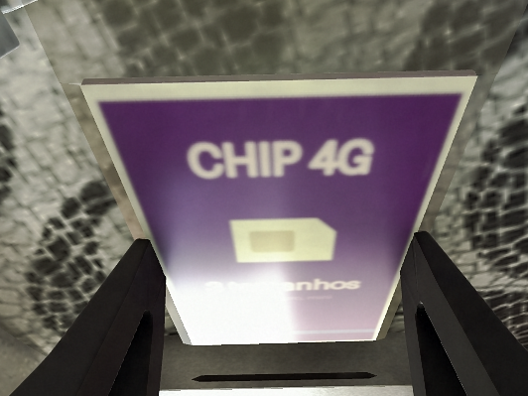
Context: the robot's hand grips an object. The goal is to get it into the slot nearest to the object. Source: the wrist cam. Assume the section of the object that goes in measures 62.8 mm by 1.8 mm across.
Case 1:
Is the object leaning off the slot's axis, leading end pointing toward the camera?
No
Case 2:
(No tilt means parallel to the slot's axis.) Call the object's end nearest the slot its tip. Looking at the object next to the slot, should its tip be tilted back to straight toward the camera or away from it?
Its tip should be tilted back toward the camera.
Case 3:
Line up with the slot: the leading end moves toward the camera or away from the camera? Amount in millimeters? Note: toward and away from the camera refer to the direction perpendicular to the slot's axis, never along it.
0 mm
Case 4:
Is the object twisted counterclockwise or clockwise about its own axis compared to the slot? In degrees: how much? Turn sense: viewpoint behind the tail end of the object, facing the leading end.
Counterclockwise, 1°
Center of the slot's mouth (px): x=284, y=376
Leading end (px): x=284, y=340
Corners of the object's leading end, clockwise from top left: x=189, y=339, x=378, y=334, x=379, y=340, x=188, y=345
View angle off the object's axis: 24°
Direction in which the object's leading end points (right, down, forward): [0.01, 0.60, 0.80]
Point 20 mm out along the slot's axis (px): x=283, y=339
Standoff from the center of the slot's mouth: 20 mm
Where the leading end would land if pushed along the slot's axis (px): x=285, y=377
